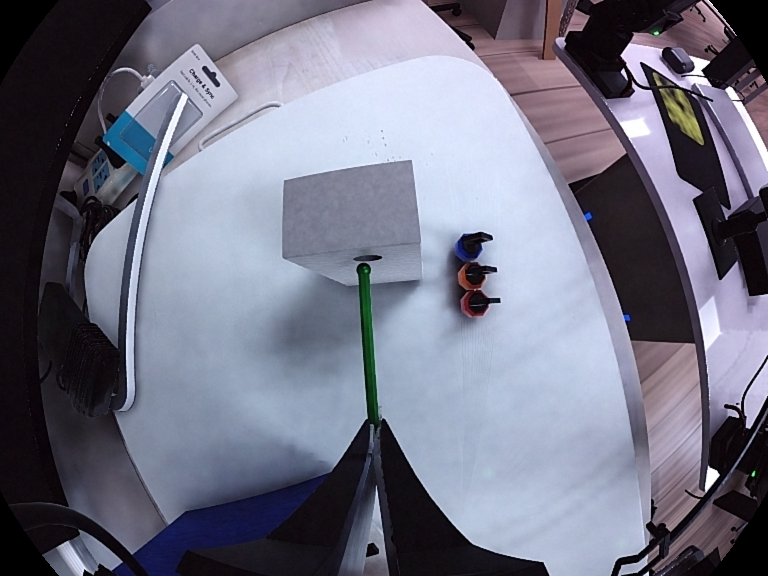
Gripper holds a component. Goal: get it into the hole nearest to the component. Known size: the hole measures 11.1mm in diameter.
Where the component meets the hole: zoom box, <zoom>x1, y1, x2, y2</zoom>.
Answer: <zoom>300, 220, 410, 330</zoom>
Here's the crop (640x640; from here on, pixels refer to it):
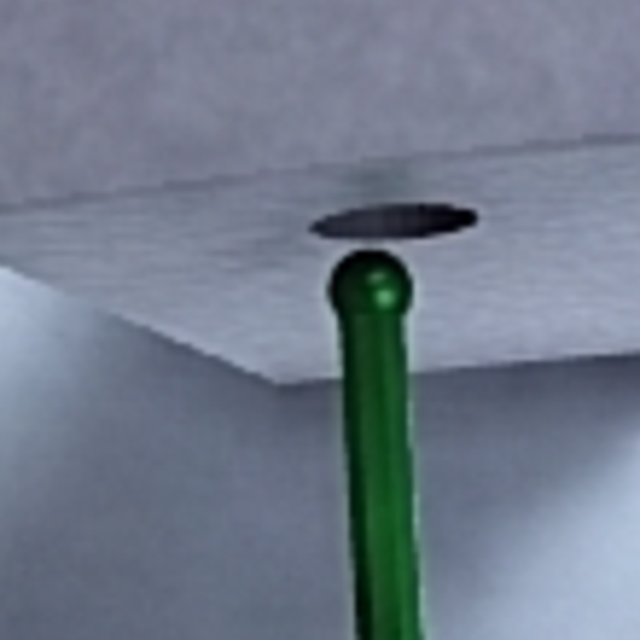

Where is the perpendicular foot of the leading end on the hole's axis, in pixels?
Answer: (397, 258)

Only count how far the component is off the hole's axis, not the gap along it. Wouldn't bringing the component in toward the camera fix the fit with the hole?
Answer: No

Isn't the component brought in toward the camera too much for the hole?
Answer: Yes

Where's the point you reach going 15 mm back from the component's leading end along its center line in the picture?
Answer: (381, 487)

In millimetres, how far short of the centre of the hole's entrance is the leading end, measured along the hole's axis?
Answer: 2.3 mm

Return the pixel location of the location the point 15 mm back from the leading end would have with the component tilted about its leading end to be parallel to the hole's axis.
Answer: (383, 487)

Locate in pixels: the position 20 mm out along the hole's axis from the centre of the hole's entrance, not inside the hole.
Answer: (415, 530)

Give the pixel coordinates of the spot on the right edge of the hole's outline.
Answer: (480, 218)

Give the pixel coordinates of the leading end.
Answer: (368, 248)

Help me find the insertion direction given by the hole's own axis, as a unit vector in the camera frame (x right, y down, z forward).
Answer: [-0.07, -0.99, 0.11]

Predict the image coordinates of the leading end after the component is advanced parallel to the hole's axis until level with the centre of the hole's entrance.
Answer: (366, 212)

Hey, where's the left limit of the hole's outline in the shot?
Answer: (310, 229)

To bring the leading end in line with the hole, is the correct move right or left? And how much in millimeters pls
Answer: 1.8 mm right

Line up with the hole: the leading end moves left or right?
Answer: right

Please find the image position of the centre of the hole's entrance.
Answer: (395, 223)

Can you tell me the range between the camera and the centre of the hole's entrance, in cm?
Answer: 11.4 cm

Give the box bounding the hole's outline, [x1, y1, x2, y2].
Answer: [311, 204, 479, 241]
